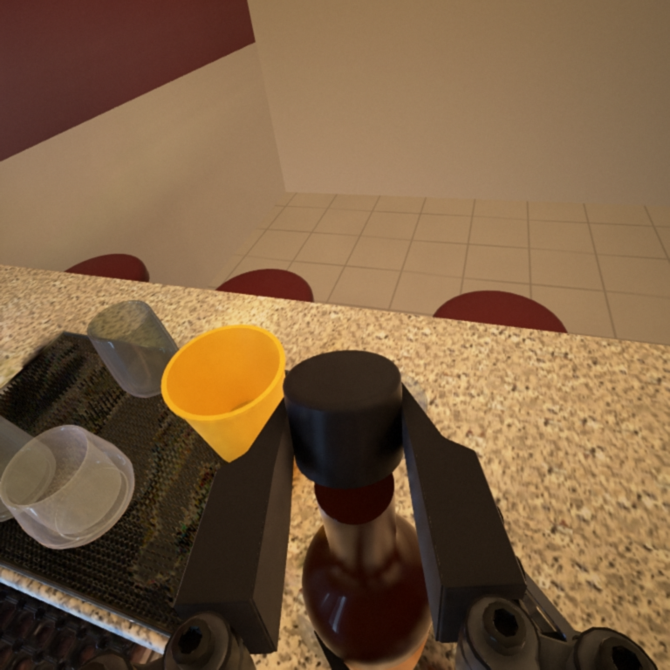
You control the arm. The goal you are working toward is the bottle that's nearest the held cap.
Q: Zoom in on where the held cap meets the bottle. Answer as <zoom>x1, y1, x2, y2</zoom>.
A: <zoom>220, 300, 490, 570</zoom>
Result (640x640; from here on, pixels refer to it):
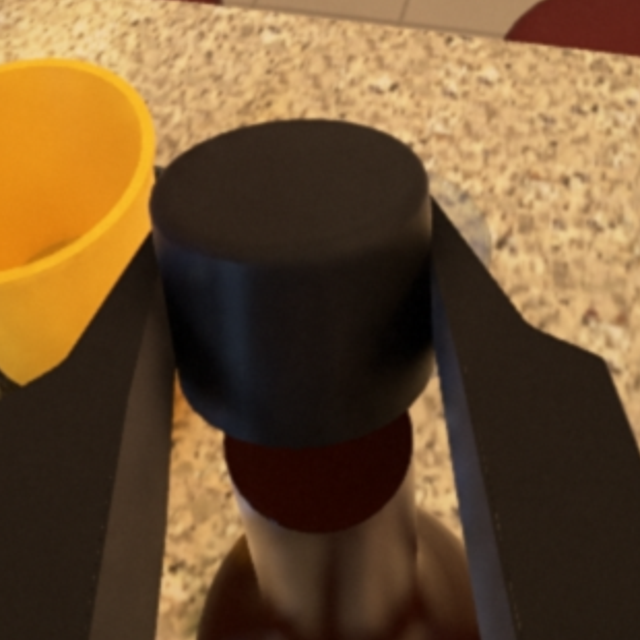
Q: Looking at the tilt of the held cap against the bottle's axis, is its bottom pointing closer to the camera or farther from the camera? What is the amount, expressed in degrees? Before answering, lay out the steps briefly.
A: If it were straight, the held cap would be seen about 29° from end-on
It's seen about 51° from end-on
Its back end leans 51 - 29 = 22° farther from the camera, so its bottom points closer to the camera
=> Closer, 22°
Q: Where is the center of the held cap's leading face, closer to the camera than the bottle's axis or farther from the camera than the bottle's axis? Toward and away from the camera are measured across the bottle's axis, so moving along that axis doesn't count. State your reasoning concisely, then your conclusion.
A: Bottom at (305, 350), bottle at (316, 430)
Gap along the axis ≈ 30.3 mm
Pushed straight on, it lands at (321, 458)
Its miss has a component of 28.0 px closer to the camera
Scale that way ≈ 6.8 px/mm
Offset = 28.0 / 6.8 = 4.1 mm
=> Closer
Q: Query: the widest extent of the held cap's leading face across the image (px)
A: 258 px
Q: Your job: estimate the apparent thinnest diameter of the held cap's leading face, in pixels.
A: 171 px
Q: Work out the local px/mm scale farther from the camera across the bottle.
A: 6.6
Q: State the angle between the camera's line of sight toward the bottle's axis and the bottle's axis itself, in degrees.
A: 25°
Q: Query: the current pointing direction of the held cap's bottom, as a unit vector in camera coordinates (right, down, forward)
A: [0.10, 0.92, 0.39]
